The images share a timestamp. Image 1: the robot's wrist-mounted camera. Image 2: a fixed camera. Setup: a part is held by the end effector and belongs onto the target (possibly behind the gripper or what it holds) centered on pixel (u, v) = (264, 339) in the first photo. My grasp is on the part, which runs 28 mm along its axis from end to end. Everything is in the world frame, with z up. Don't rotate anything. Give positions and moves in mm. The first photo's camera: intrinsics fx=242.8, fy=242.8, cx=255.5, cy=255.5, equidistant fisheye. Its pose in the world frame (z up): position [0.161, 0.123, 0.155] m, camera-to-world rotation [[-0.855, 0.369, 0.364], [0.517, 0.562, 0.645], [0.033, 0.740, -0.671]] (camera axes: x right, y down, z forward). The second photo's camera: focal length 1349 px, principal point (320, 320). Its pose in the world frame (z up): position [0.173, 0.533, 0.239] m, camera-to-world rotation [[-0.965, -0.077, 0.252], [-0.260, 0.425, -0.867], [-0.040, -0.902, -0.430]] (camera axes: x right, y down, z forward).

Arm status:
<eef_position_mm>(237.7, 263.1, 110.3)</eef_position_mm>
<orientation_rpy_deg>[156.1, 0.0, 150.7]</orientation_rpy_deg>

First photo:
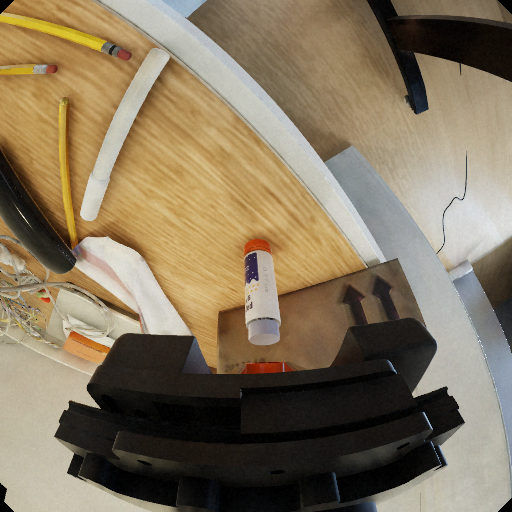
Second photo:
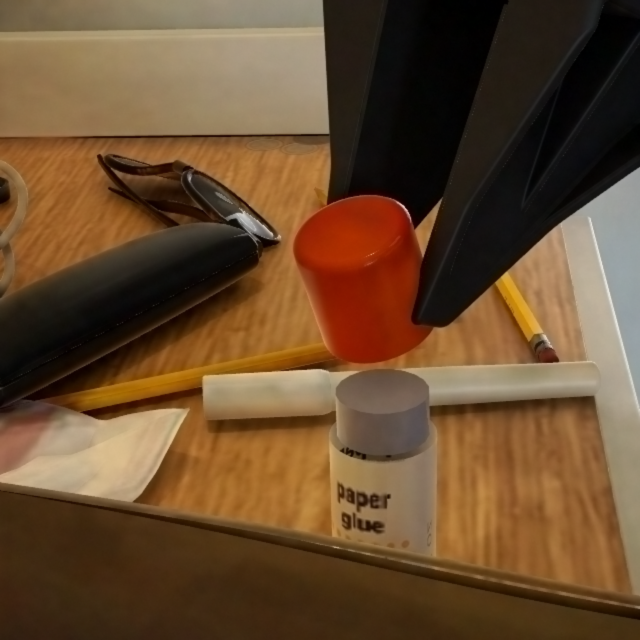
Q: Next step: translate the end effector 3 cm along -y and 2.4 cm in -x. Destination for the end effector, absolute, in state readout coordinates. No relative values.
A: (213.7, 233.1, 110.3)
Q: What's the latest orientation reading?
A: [156.1, 0.0, 150.7]
